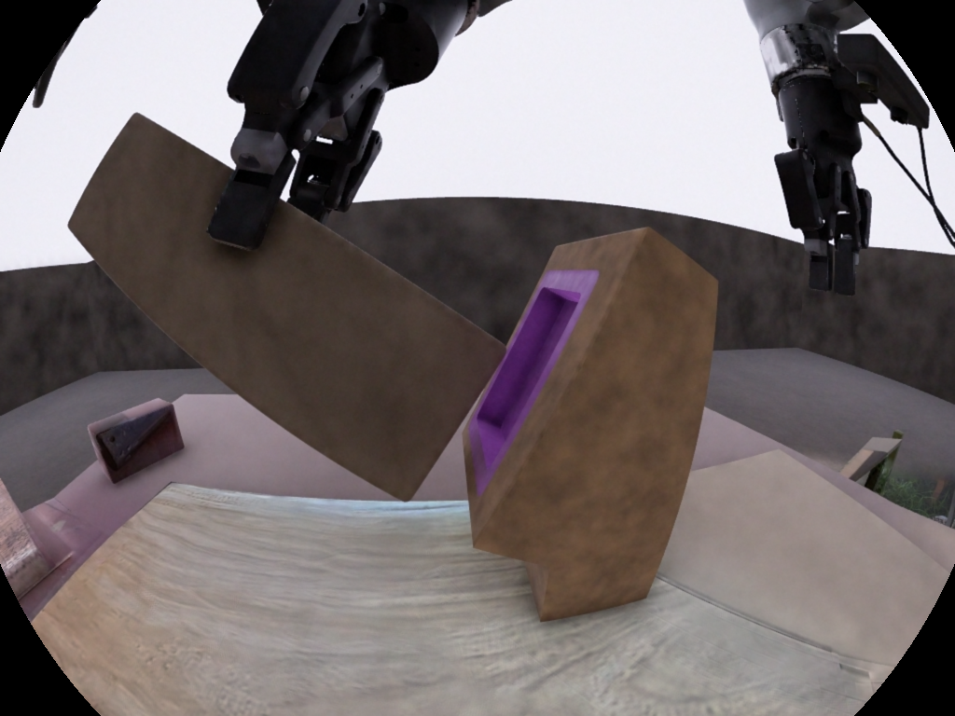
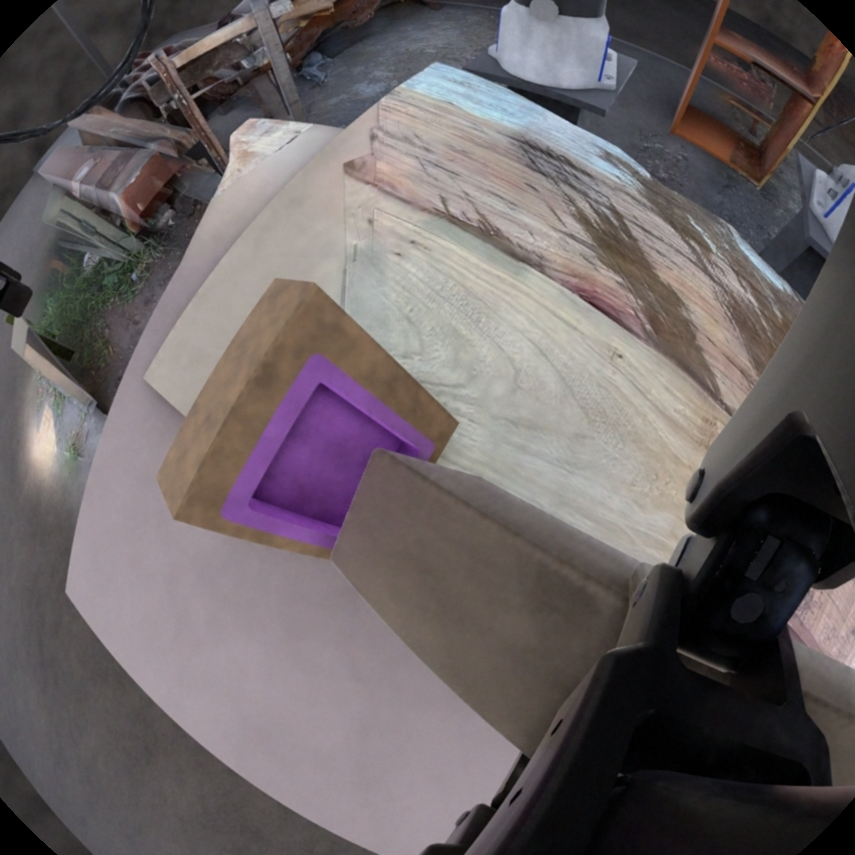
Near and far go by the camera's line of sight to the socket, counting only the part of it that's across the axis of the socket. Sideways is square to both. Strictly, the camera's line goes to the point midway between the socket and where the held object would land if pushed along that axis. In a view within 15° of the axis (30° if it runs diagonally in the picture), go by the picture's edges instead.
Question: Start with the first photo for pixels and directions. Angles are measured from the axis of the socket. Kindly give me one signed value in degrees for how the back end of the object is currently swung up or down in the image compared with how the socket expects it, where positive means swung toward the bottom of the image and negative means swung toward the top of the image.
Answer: -9°
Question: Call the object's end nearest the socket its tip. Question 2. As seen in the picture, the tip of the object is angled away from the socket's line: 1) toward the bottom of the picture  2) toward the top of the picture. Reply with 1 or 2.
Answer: 1
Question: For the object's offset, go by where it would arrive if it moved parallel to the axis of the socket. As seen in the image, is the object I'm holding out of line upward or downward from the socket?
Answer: downward
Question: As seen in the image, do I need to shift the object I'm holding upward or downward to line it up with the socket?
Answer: upward
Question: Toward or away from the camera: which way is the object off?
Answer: Away from the camera
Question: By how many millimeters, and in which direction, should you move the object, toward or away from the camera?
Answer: 9 mm toward the camera
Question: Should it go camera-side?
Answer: Yes.
